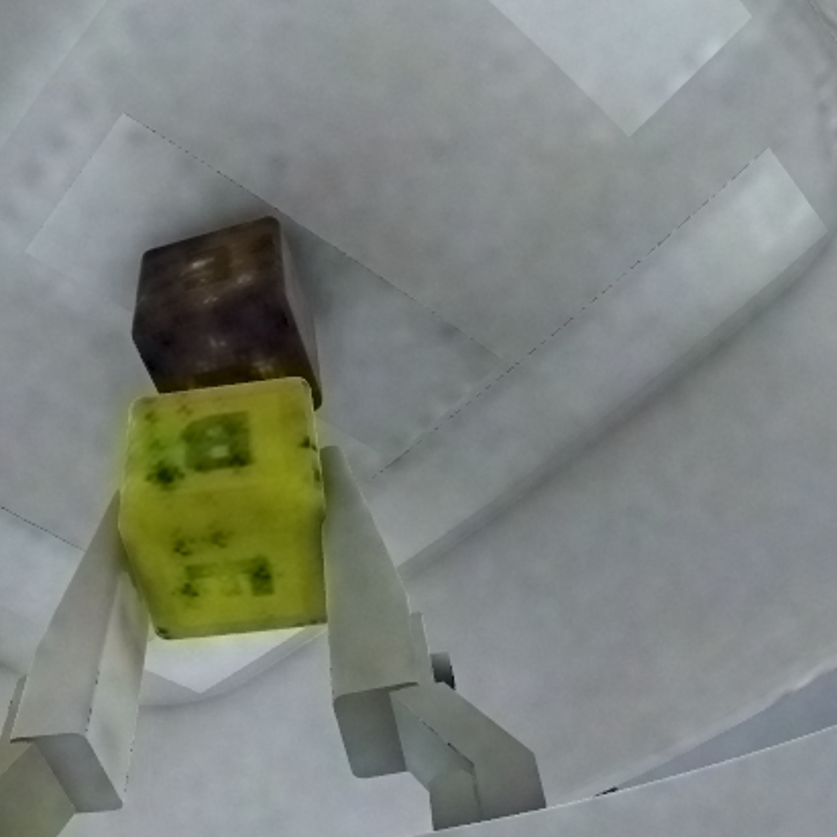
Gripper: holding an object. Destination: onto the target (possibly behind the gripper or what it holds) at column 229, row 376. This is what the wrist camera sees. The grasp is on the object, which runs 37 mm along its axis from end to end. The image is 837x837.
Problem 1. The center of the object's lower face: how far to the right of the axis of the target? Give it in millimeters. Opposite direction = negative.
0.2

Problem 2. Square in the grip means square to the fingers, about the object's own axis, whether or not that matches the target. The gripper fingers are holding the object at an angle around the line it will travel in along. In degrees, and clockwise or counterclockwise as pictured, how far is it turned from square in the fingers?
6.4 degrees, clockwise

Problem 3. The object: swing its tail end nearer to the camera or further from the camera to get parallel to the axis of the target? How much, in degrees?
Further, 1.2°

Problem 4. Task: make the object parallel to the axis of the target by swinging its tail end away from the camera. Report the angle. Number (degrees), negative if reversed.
1.2

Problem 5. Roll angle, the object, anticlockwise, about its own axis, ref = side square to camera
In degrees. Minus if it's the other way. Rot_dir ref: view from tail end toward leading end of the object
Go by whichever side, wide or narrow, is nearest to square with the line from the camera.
7.6

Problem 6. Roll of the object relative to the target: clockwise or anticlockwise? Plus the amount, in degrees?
Clockwise, 9.2°

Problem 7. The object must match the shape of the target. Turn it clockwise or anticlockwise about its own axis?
Anticlockwise

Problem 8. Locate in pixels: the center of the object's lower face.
(230, 447)

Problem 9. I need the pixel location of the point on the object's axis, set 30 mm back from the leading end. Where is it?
(233, 555)

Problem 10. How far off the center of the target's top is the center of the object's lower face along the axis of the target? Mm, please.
23.1 mm

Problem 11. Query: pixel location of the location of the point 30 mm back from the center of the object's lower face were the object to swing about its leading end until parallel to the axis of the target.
(230, 557)

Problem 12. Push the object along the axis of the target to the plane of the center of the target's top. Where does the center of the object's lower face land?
(230, 377)
